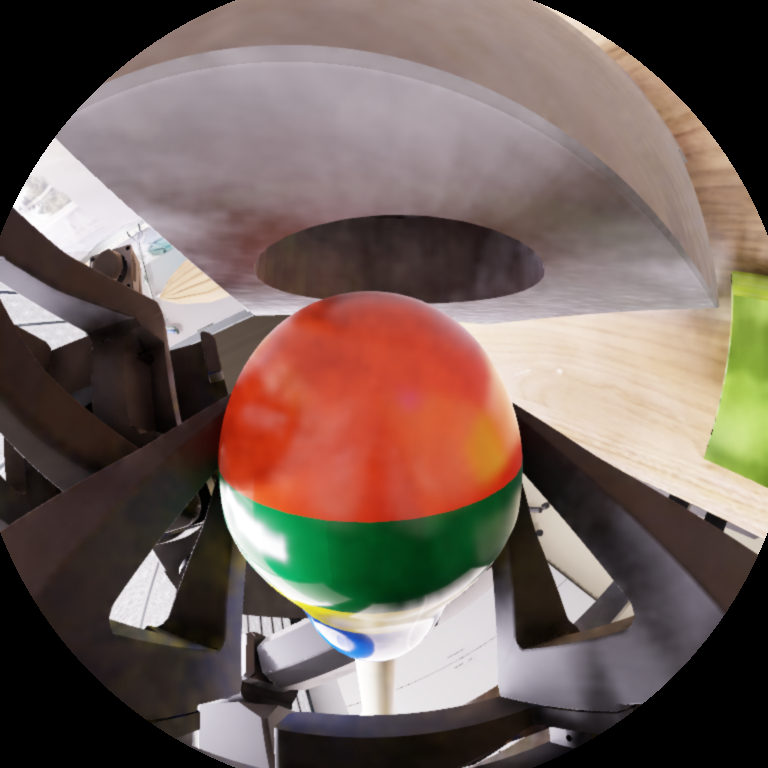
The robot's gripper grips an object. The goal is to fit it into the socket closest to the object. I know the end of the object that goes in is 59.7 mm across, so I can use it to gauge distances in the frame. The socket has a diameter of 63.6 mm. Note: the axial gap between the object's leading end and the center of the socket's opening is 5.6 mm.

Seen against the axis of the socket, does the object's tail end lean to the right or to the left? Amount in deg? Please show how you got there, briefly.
Leading end at x=369, y=296
50 mm back along its center line: x=371, y=529
If it were straight, that would be at x=369, y=525
The difference has a component of 2.5 px to the right
At about 4.42 px/mm, that's 2.5 / 4.42 = 0.6 mm
Its tail end leans asin(0.6 / 50) = 1° that way, so its leading end points to the left
So: Right, 1°
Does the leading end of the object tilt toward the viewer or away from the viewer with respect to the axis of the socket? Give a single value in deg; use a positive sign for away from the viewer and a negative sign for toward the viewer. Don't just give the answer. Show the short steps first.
If it were straight, the object would be seen about 78° from end-on
It's seen about 77° from end-on
Its tail end leans 78 - 77 = 1° toward the viewer, so its leading end points away from the viewer
So: 1
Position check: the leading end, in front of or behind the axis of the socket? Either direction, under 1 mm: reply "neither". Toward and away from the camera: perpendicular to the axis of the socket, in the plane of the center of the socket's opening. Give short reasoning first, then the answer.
Leading end at x=369, y=296, socket at x=399, y=279
Gap along the axis ≈ 5.6 mm
Pushed straight in, it lands at x=370, y=269
Its miss has a component of 10.2 px toward the viewer
Scale that way ≈ 1.26 px/mm
Offset = 10.2 / 1.26 = 8.1 mm
So: In front
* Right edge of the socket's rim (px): x=527, y=289
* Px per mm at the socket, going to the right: 4.4
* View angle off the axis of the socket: 75°
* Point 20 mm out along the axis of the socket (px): x=398, y=367
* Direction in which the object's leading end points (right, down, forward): [0.00, -1.00, -0.08]
